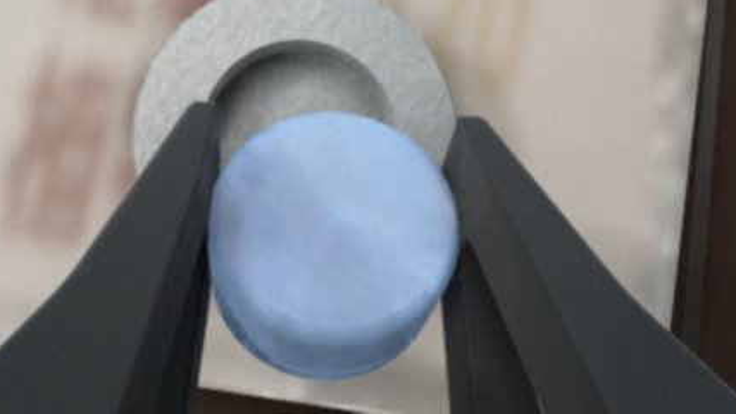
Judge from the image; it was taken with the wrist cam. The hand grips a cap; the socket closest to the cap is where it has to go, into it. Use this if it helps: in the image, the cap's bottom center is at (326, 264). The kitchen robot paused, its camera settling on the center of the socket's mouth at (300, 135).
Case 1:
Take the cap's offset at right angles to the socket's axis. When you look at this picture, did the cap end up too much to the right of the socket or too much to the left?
right
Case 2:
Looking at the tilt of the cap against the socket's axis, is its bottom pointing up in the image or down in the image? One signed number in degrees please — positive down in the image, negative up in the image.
25
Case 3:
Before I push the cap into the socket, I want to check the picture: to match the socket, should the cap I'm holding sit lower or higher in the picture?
higher
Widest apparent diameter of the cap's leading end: 226 px
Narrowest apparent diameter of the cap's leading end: 215 px
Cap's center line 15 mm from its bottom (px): (336, 216)
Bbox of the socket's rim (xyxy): [200, 40, 396, 234]
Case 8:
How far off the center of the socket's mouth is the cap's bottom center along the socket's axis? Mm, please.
Unclear from nearly end-on: about 29 to 43 mm. A look from the side would settle it.
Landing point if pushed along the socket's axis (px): (311, 255)
